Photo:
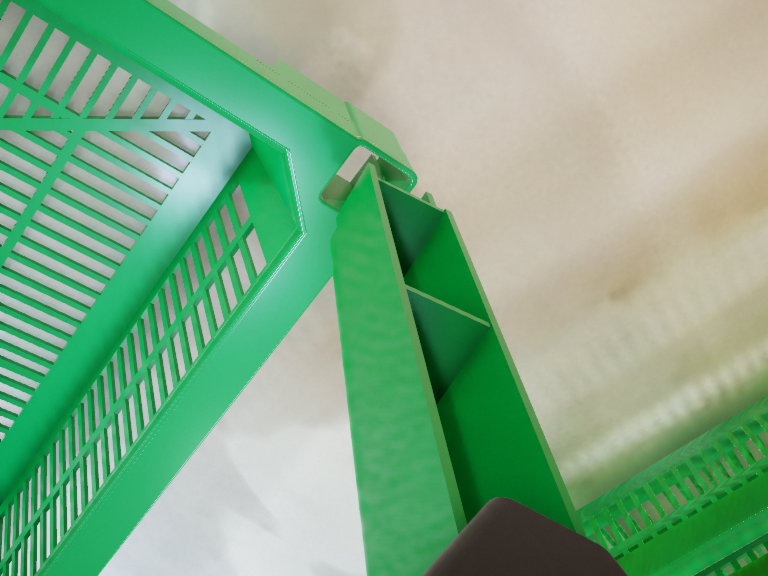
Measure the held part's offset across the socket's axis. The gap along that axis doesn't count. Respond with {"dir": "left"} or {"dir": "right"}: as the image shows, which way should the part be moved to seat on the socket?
{"dir": "left"}

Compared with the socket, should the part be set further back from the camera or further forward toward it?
Further back

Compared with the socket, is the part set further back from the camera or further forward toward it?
Further forward

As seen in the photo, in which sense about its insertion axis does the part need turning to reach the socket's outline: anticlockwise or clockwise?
clockwise

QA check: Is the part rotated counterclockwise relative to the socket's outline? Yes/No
Yes

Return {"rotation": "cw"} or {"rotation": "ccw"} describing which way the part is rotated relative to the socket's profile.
{"rotation": "ccw"}

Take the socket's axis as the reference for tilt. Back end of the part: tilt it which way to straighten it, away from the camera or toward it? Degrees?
Away from the camera, 4°

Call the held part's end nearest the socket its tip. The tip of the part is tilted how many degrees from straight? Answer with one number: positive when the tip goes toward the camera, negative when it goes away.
-4°

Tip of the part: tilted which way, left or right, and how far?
3° to the right

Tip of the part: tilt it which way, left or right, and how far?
3° to the left

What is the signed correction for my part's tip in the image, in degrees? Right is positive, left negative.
-3°
